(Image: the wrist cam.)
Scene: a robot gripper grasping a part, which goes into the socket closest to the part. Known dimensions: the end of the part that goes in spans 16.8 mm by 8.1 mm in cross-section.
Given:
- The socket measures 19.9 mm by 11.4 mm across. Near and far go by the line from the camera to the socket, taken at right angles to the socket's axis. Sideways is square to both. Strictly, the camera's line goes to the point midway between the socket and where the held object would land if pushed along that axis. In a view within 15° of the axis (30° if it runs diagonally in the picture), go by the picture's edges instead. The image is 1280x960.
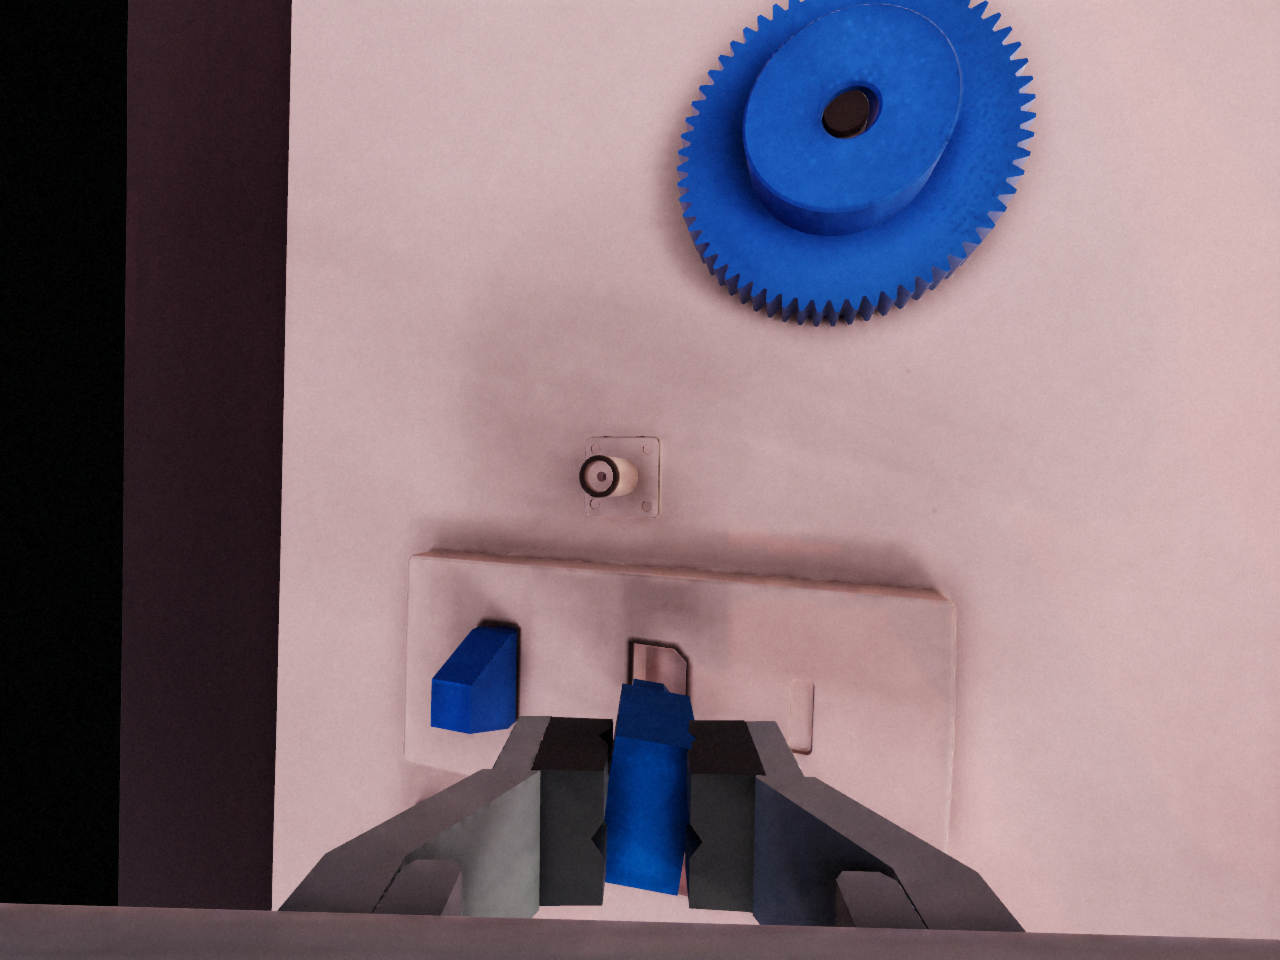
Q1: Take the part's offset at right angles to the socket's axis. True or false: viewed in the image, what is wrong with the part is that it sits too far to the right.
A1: True
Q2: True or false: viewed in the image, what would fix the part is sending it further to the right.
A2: False
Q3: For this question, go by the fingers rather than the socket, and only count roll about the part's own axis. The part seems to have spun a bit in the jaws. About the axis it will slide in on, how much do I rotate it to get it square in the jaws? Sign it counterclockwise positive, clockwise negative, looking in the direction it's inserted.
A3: 9°
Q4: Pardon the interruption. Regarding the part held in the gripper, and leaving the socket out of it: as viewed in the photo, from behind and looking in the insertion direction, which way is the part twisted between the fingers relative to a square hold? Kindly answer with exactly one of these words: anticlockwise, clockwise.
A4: clockwise
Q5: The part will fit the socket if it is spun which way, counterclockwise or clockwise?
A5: counterclockwise
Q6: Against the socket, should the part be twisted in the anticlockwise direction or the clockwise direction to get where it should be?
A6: anticlockwise
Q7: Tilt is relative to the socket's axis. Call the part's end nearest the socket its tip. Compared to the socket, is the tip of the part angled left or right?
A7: Left.
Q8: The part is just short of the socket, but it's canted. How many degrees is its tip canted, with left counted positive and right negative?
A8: +14°
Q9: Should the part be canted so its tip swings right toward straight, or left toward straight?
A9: Right
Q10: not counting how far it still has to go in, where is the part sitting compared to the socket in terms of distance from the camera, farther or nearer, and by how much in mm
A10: farther, 1 mm
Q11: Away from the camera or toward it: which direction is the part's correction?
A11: Toward the camera.
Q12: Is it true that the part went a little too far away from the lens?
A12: Yes
